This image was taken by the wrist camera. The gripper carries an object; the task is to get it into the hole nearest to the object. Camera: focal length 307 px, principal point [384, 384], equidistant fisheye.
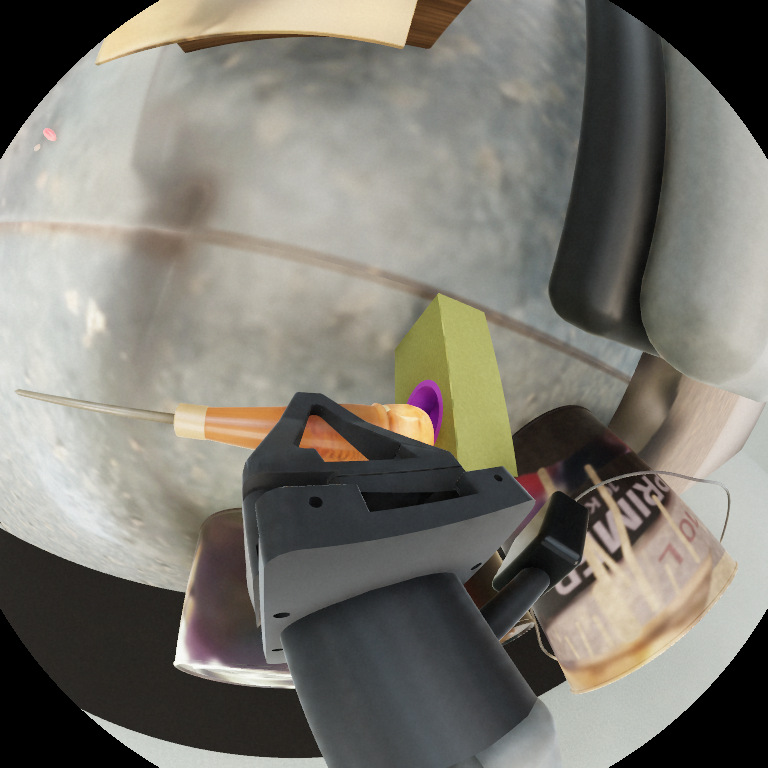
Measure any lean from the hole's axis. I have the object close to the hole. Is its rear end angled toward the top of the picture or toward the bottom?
Bottom

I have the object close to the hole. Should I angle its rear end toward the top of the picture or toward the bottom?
Top

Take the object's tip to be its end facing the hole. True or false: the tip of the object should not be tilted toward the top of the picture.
True

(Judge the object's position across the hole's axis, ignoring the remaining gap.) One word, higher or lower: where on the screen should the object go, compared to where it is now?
higher

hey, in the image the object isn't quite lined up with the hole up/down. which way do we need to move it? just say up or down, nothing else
up

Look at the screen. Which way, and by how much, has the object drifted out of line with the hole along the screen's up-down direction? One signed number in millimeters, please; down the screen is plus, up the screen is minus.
+10.8 mm

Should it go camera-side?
No.

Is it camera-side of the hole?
Yes.
